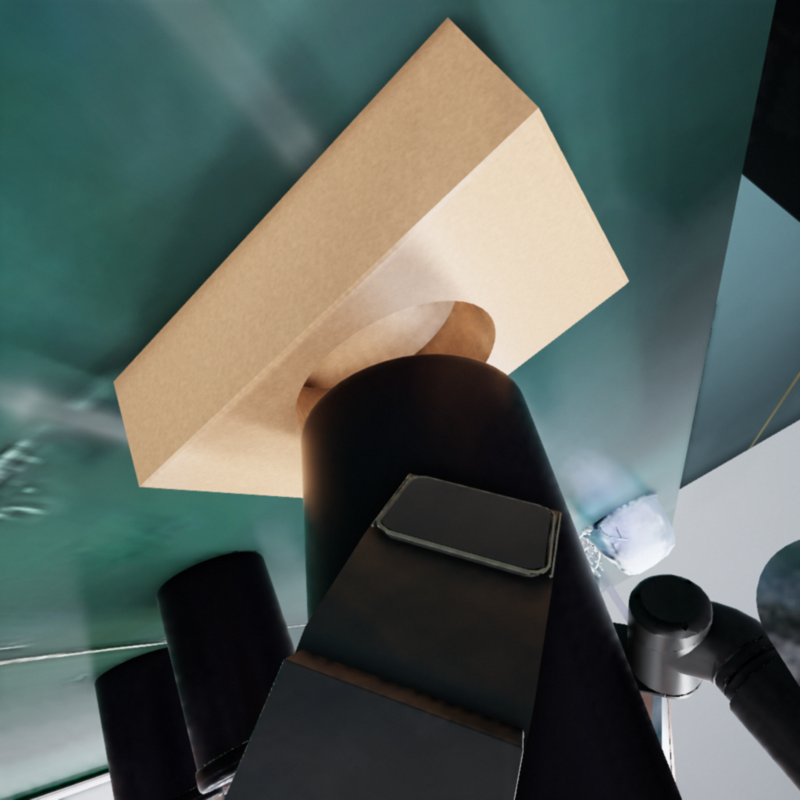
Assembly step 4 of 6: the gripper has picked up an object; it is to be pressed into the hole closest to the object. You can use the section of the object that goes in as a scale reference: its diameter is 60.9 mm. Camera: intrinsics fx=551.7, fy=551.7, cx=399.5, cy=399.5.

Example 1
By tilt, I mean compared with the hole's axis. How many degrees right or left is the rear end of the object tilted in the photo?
13° left.

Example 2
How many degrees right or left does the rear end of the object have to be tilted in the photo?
13° right.

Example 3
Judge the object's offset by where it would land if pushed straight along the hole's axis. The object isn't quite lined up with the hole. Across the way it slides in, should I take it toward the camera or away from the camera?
away

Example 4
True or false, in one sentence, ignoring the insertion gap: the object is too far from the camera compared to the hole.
False, it is not too far from the camera.

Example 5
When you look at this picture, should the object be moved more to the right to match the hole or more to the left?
right

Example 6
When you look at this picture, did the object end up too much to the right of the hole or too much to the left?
left

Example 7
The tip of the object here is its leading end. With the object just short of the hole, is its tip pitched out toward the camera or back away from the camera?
Back away from the camera
